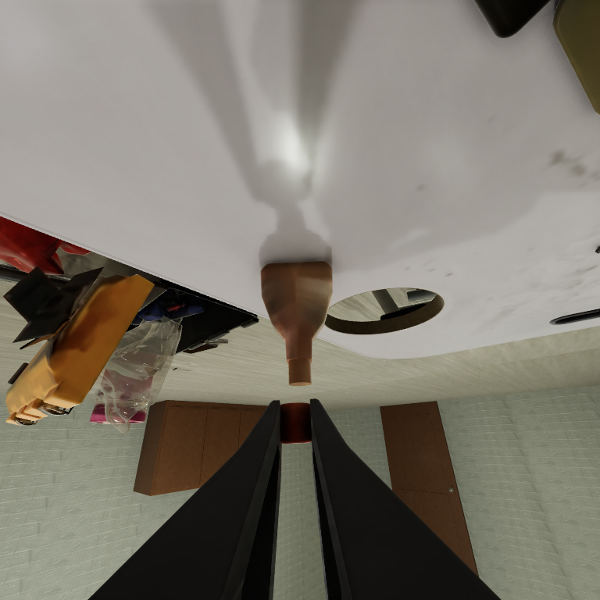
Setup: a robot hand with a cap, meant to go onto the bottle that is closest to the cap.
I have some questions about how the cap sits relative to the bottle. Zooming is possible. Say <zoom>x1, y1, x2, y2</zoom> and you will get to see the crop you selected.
<zoom>230, 370, 330, 470</zoom>
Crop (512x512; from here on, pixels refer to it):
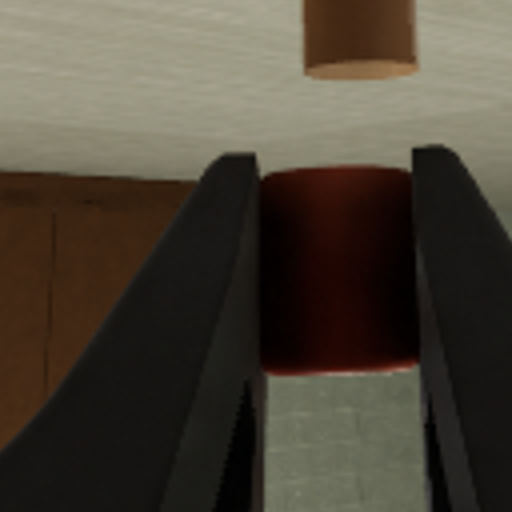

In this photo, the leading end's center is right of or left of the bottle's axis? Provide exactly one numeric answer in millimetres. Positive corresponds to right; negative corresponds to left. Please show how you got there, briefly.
Leading end at x=335, y=173, bottle at x=361, y=71
Gap along the axis ≈ 7.6 mm
Pushed straight on, it lands at x=333, y=68
Its miss has a component of 28.0 px left
Scale that way ≈ 12.73 px/mm
Offset = 28.0 / 12.73 = 2.2 mm
=> -2.2
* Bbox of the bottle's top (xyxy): [302, 61, 419, 80]
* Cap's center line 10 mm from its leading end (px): x=339, y=320
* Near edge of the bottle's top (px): x=361, y=61
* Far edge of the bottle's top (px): x=361, y=81
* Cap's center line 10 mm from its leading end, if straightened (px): x=339, y=320
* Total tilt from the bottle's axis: 0°
